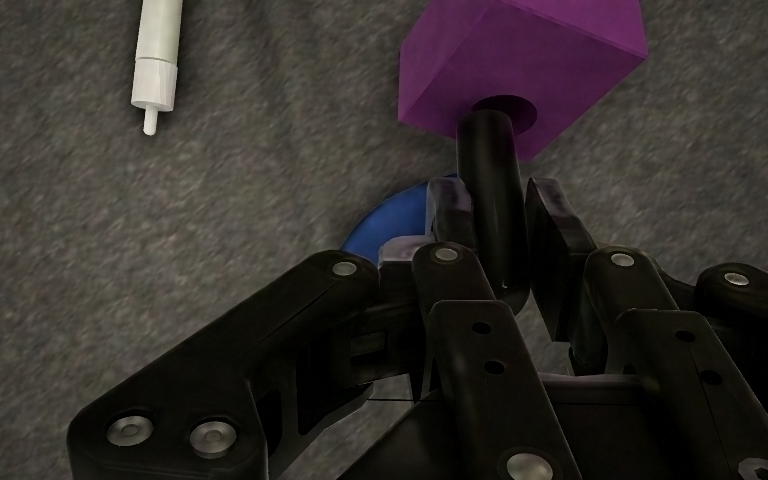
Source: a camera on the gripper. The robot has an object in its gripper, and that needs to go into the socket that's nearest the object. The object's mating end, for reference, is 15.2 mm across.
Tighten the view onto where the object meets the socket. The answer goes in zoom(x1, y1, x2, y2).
zoom(310, 40, 630, 360)
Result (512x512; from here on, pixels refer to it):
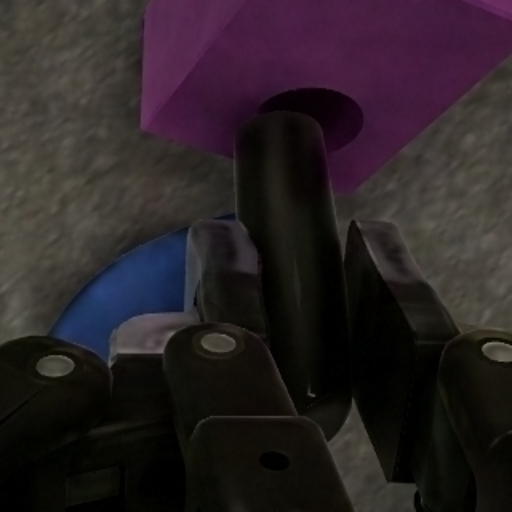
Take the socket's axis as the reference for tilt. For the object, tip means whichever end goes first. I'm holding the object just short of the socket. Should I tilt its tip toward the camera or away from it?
Away from the camera.
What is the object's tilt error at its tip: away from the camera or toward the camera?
The tip is off by 2° toward the camera.
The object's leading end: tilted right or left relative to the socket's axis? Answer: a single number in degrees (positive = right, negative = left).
-3
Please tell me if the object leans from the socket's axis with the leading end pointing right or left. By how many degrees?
left, 3 degrees
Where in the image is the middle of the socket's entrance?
(306, 123)
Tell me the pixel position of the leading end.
(277, 136)
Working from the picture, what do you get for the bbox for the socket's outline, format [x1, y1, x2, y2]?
[250, 88, 363, 156]
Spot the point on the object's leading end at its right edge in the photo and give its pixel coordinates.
(322, 131)
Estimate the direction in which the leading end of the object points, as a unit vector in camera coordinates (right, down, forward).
[-0.02, -0.90, 0.44]
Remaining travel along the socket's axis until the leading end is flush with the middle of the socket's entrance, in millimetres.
2.3 mm
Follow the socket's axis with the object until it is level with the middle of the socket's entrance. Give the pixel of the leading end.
(277, 125)
